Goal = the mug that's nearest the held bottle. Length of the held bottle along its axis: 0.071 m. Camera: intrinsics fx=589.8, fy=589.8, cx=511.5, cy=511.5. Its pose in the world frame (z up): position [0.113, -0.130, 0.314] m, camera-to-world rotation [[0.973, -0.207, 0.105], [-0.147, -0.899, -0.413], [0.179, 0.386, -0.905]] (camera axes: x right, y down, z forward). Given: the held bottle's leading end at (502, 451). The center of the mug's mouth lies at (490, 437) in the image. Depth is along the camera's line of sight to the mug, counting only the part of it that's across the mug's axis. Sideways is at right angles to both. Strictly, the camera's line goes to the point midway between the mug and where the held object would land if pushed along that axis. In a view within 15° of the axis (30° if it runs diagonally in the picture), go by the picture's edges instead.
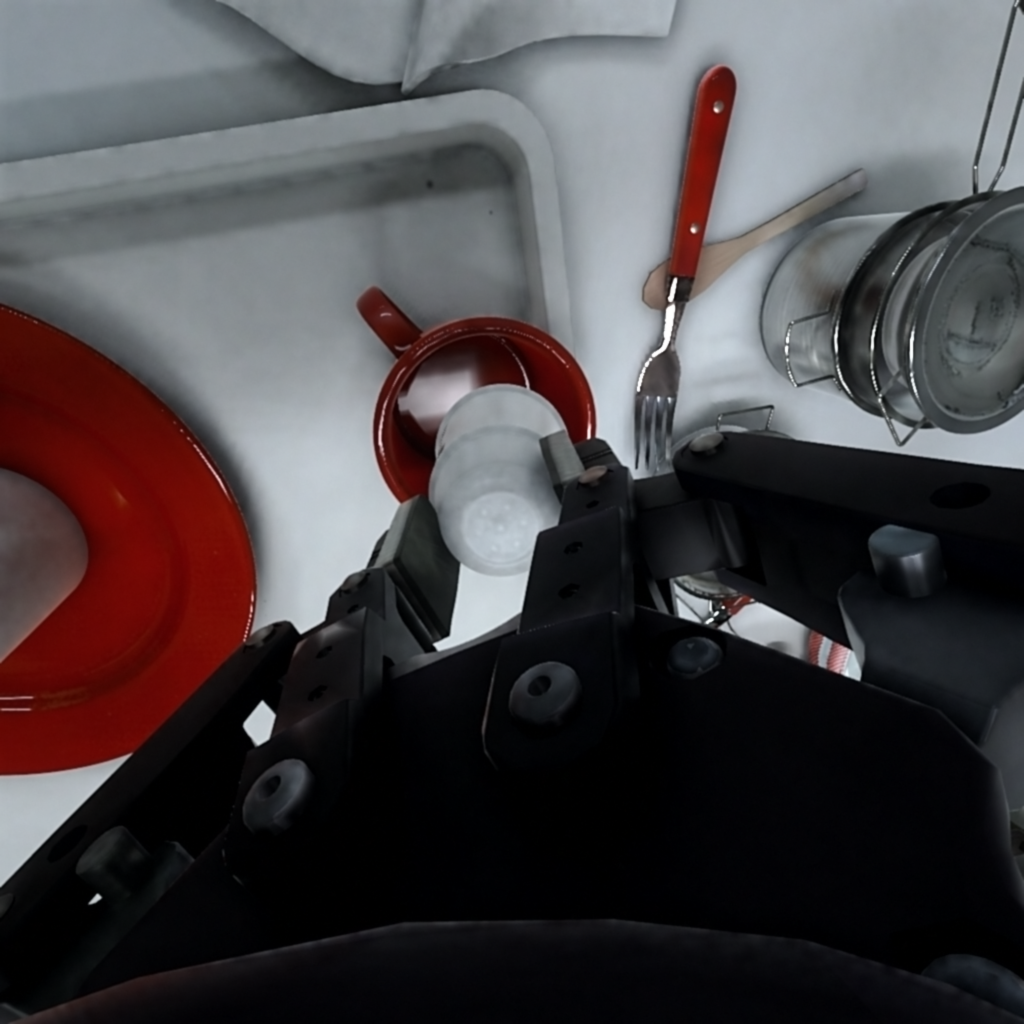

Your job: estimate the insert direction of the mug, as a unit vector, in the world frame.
[0.00, 0.00, -1.00]

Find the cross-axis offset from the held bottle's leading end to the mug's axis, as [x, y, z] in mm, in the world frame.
[0.2, -5.4, 0.0]

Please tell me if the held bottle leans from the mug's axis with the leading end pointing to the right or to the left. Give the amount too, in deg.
right, 8°

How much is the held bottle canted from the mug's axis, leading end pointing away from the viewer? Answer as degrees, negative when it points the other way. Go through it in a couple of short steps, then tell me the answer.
Leading end at (502, 451)
50 mm back along its center line: (501, 499)
If it were straight, that would be at (533, 506)
The difference has a component of 20.8 px toward the viewer
At about 3.43 px/mm, that's 20.8 / 3.43 = 6.1 mm
Its back end leans asin(6.1 / 50) = 7° that way, so its leading end points away from the viewer
=> 7

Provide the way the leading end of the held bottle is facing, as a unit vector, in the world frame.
[0.16, -0.07, -0.98]

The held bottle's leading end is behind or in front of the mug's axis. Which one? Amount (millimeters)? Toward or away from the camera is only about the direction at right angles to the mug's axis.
in front, 5.2 mm

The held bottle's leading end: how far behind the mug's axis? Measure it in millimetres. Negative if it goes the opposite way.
-5.2
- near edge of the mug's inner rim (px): (439, 345)
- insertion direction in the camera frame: [-0.18, -0.39, 0.90]
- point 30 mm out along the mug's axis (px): (502, 459)
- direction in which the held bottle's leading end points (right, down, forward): [-0.01, -0.35, 0.94]
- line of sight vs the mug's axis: 18°
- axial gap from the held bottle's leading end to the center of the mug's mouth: 36.8 mm
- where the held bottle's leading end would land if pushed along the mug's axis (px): (487, 424)
